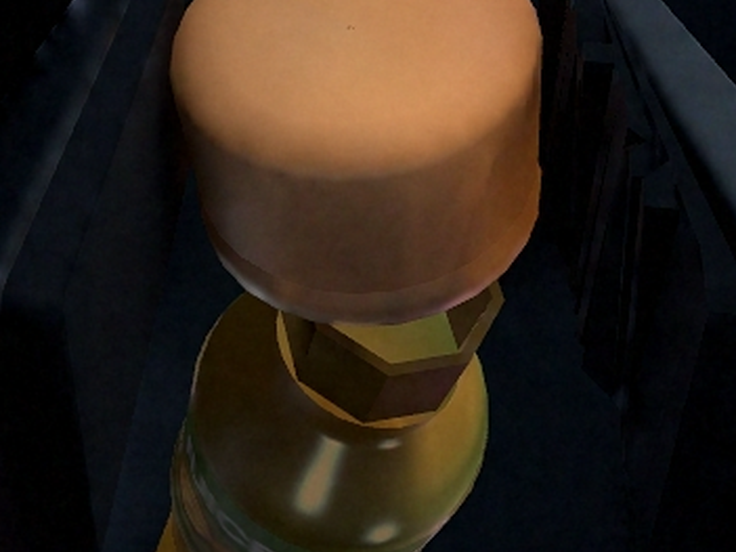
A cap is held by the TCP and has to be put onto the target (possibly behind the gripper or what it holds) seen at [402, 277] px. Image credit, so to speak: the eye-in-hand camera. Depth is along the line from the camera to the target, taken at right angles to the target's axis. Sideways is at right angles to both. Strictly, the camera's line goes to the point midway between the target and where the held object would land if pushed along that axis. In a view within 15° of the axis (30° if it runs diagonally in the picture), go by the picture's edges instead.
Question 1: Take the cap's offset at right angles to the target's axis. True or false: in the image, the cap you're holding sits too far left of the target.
True
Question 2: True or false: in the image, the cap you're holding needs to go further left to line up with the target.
False
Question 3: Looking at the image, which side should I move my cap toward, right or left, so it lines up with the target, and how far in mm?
Right, 7.1 mm
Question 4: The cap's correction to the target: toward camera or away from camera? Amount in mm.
Away from camera, 11.4 mm.
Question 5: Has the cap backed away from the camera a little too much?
No
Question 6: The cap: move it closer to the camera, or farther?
Farther
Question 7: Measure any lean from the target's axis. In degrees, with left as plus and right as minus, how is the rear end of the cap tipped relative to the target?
+17.3°
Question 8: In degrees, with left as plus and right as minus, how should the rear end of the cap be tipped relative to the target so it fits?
-17.3°
